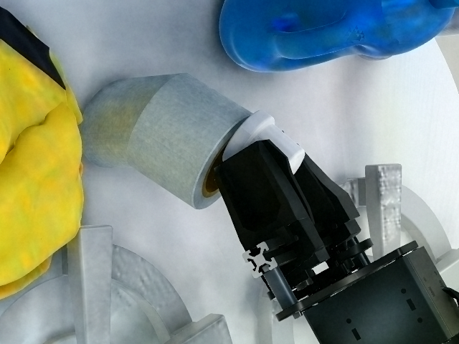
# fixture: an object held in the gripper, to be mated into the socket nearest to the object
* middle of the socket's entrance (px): [226, 162]
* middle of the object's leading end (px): [242, 135]
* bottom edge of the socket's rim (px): [207, 192]
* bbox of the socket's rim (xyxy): [205, 132, 247, 192]
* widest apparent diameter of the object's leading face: 66 px
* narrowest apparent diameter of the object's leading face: 17 px
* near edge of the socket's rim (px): [217, 157]
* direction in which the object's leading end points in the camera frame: [-0.76, -0.60, 0.25]
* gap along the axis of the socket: 1.9 mm
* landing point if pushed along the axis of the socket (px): [238, 133]
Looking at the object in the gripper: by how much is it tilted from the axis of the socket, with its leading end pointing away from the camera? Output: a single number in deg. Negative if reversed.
-3
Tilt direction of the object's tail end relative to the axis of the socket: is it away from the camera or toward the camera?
away
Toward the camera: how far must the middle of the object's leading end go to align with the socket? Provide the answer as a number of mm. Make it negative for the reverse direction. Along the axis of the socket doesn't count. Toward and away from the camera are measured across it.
-7.2
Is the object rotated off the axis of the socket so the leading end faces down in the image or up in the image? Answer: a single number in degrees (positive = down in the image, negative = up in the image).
-5
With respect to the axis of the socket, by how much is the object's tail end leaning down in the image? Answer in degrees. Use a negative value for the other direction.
5
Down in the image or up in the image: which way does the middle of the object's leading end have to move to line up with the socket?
down
